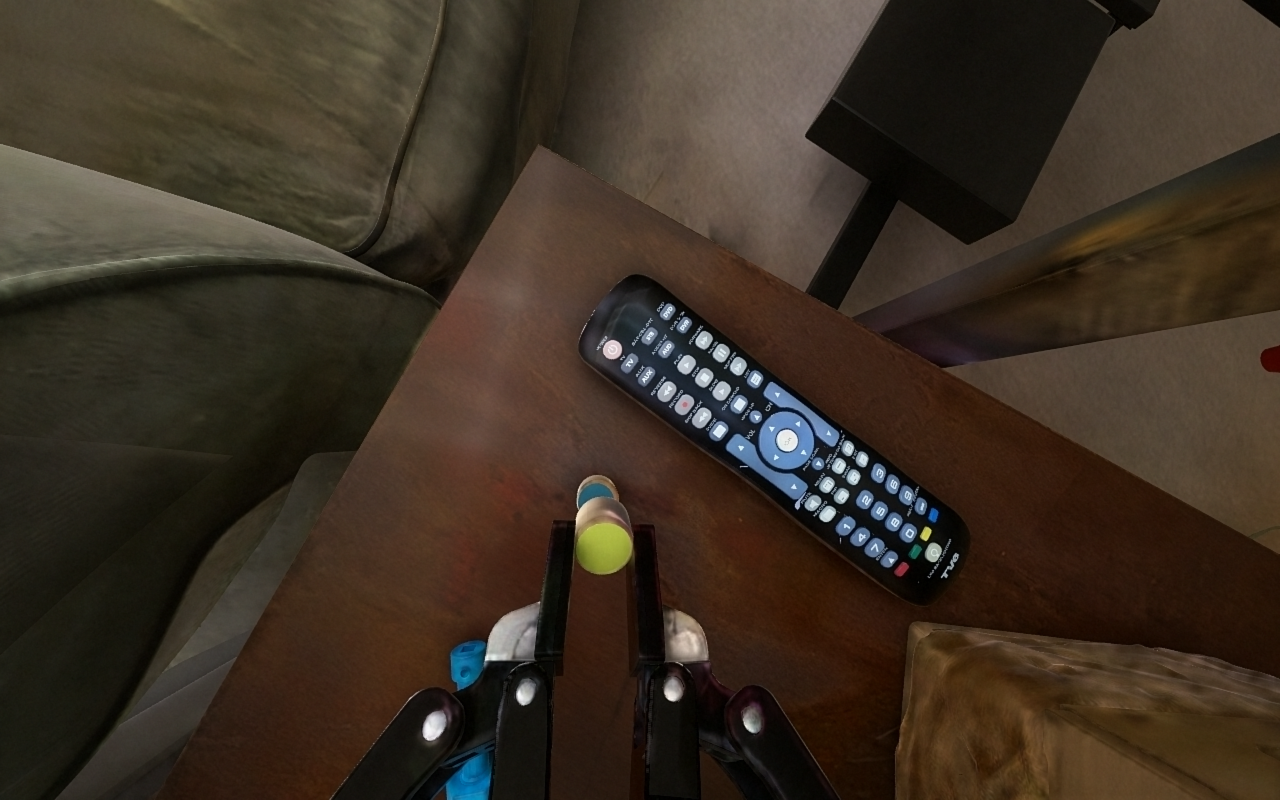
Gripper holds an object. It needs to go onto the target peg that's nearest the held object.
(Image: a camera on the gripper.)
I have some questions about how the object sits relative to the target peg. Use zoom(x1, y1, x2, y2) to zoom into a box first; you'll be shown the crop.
zoom(560, 470, 670, 580)
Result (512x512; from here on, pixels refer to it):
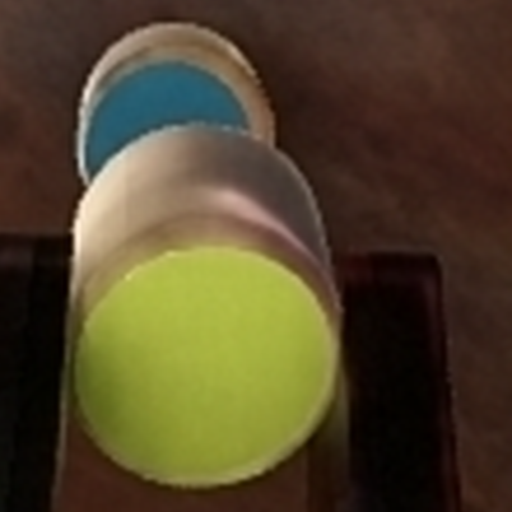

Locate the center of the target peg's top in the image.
x=177, y=142

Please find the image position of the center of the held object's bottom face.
x=197, y=239

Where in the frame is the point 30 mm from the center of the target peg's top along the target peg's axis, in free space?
x=188, y=207

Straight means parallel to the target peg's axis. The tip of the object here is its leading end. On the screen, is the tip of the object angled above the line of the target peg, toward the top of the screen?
Yes

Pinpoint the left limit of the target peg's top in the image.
x=76, y=145

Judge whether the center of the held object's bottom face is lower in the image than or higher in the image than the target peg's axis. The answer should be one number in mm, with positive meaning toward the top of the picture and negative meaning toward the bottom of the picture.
-1.7

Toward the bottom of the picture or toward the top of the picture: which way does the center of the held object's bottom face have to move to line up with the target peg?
up

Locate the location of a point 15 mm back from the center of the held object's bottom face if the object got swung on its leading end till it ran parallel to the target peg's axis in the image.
x=206, y=286

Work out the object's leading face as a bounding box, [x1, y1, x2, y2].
[73, 119, 320, 356]

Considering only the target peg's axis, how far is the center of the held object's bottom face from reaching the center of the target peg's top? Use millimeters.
Can't tell exactly when looking along the axis: probably 18 to 37 mm. A look from the side would settle it.

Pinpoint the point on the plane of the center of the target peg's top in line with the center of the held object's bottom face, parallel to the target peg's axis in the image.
x=183, y=161

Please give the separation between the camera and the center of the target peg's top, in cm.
18.3 cm

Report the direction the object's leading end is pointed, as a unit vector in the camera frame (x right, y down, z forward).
[-0.12, -0.11, 0.99]

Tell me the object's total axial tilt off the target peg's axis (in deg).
11°
